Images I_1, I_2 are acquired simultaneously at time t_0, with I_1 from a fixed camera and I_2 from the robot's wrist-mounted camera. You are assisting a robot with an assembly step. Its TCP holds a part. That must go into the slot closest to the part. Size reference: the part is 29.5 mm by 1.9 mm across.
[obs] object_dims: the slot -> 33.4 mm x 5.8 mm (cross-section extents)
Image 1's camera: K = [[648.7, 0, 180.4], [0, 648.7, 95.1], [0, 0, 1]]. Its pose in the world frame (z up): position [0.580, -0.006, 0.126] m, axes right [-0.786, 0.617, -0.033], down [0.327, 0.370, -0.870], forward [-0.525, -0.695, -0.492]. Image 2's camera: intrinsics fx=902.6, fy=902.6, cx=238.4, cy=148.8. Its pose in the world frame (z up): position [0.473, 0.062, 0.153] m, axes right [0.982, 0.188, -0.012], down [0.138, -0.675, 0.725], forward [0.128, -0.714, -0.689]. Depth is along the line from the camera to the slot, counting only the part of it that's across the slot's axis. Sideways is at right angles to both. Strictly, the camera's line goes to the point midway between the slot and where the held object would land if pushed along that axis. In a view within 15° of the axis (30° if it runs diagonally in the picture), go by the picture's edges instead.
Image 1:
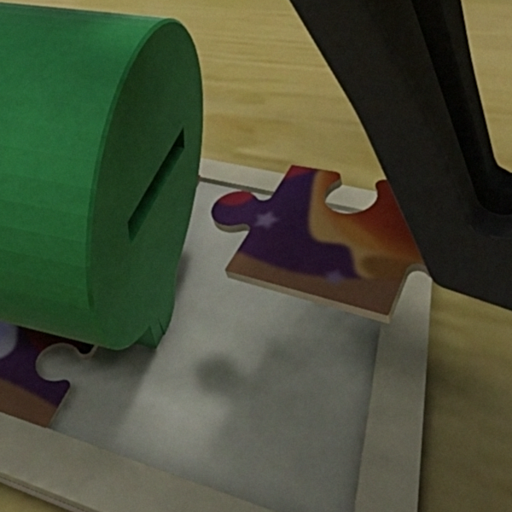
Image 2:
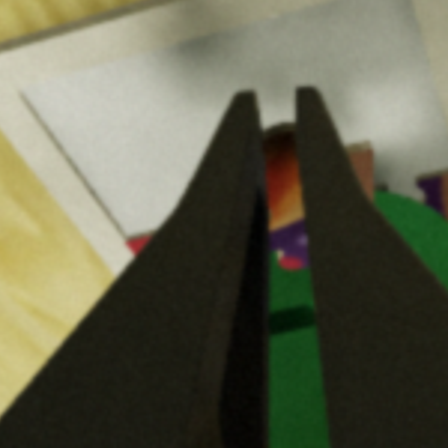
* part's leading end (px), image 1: (215, 206)
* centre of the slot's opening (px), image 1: (159, 180)
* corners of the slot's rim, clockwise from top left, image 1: (183, 126), (184, 148), (129, 246), (127, 222)
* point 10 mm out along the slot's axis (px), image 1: (206, 188)
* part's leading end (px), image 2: (303, 264)
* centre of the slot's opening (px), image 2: (325, 311)
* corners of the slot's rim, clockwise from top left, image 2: (251, 316), (400, 282), (403, 306), (251, 339)
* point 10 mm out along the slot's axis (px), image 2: (308, 286)
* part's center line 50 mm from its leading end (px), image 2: (280, 129)
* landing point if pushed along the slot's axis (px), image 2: (322, 294)
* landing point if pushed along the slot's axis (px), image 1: (161, 197)

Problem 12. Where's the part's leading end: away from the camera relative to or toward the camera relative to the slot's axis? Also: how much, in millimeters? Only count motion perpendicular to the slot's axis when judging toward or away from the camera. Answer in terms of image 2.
away, 4 mm

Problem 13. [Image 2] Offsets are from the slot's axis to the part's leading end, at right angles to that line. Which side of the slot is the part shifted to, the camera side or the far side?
The far side, 4 mm.

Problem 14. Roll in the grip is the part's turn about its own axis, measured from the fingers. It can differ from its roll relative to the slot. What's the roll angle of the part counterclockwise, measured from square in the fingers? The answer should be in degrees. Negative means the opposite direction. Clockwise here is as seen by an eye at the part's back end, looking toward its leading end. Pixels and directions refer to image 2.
9

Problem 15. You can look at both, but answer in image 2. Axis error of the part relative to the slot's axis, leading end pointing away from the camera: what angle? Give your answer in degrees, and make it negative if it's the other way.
16

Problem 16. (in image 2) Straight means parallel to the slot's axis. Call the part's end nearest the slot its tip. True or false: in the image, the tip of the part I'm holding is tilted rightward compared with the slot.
False

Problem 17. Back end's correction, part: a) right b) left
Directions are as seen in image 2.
b

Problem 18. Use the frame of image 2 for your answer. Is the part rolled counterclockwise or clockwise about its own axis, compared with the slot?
counterclockwise
